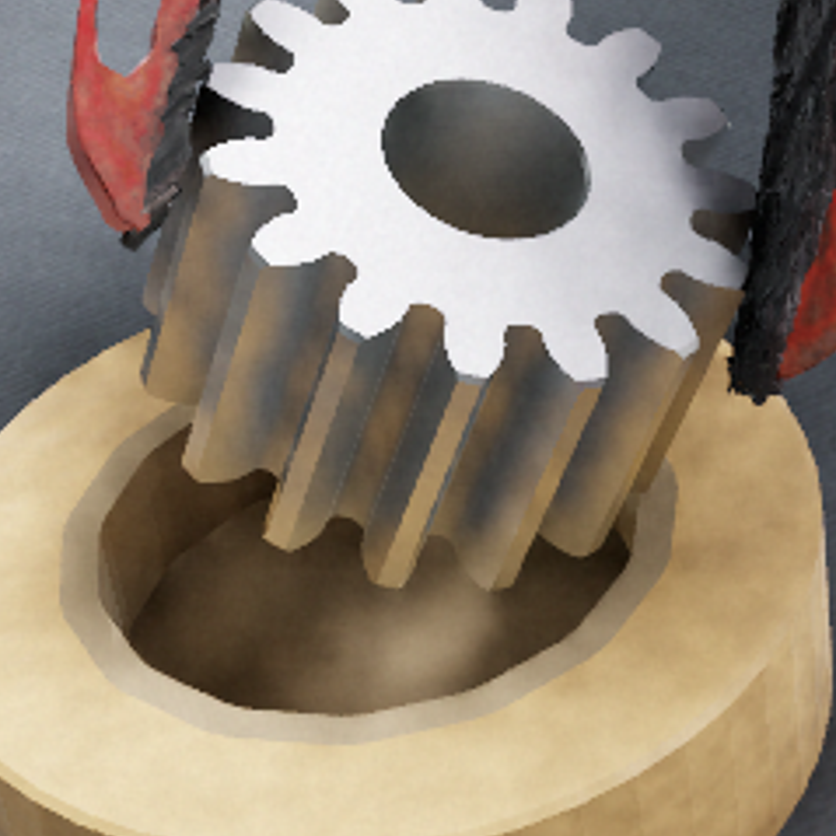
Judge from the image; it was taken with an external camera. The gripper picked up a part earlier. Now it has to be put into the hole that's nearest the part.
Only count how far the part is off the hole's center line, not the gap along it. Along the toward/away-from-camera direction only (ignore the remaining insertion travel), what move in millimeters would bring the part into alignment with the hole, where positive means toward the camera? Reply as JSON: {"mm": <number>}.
{"mm": 3.5}
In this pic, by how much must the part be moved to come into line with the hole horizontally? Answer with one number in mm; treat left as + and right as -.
+4.9 mm
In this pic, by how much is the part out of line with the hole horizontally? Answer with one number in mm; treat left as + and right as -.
-4.9 mm
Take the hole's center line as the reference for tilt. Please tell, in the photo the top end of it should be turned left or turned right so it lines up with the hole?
left
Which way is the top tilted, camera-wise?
Toward the camera.
